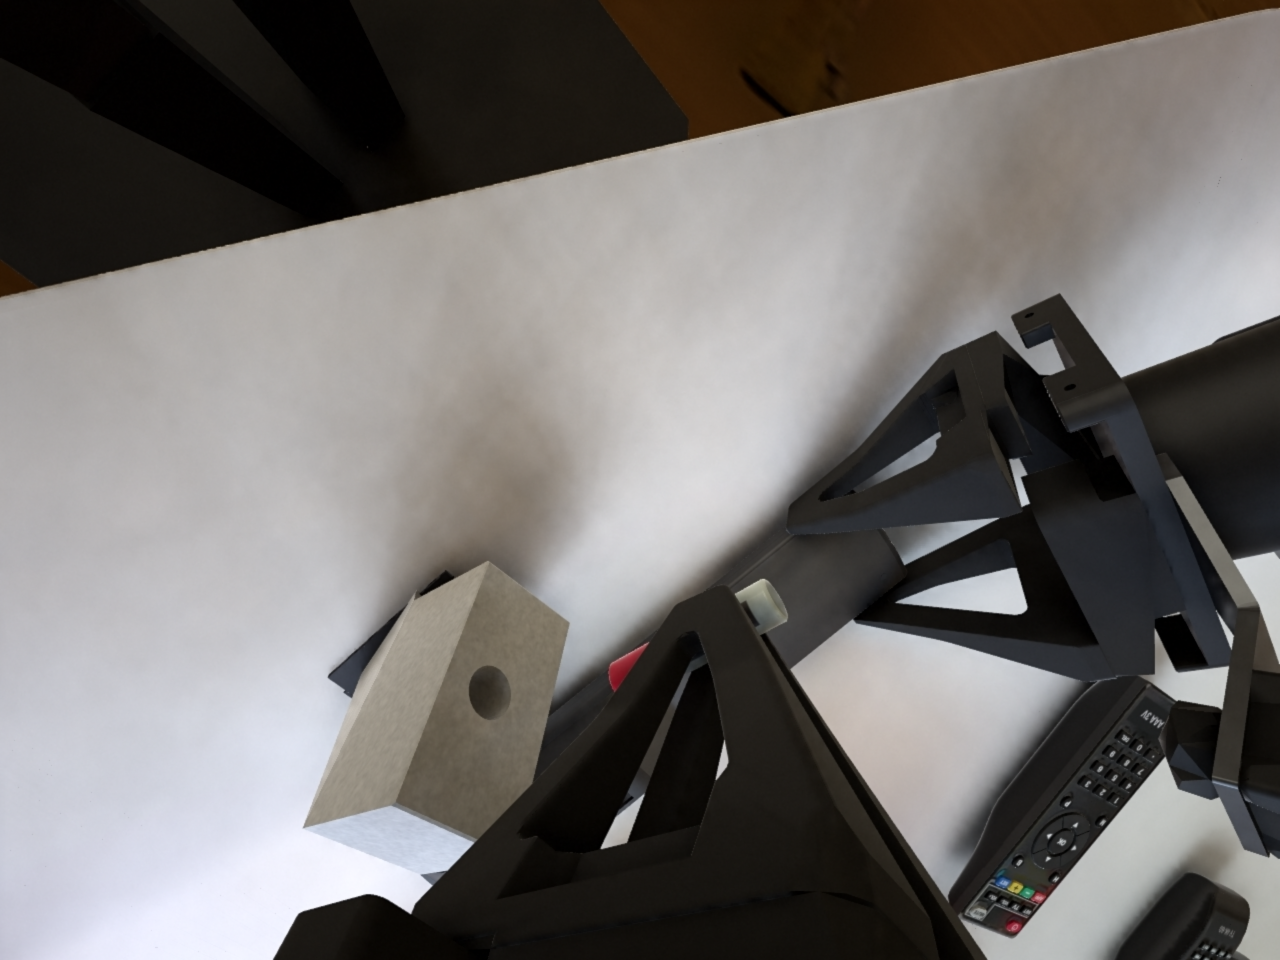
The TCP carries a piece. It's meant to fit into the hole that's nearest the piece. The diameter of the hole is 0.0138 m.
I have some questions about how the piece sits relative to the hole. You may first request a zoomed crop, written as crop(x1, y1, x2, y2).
crop(420, 560, 690, 830)
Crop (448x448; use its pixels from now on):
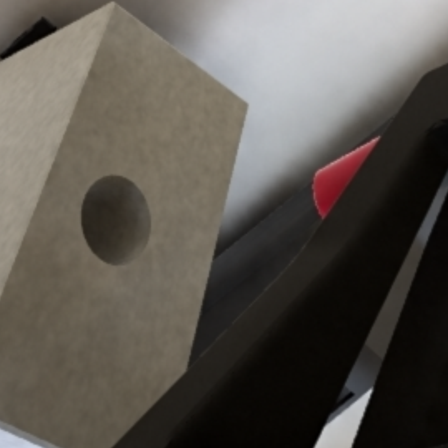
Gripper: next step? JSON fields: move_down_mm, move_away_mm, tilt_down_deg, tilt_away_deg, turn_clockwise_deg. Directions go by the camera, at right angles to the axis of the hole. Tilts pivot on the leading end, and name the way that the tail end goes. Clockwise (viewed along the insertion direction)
{"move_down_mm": -8.4, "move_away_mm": -7.3, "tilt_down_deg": 9, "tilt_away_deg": -10, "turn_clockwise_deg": 0}
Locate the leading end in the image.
[326, 208]
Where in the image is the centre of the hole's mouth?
[117, 219]
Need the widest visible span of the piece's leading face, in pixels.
72
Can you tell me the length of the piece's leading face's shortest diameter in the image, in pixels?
33
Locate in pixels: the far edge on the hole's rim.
[149, 209]
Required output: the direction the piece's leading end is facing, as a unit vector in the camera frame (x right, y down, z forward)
[-0.80, 0.53, 0.28]
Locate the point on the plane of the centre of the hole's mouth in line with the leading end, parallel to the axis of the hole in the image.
[164, 261]
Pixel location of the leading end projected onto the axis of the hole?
[278, 159]
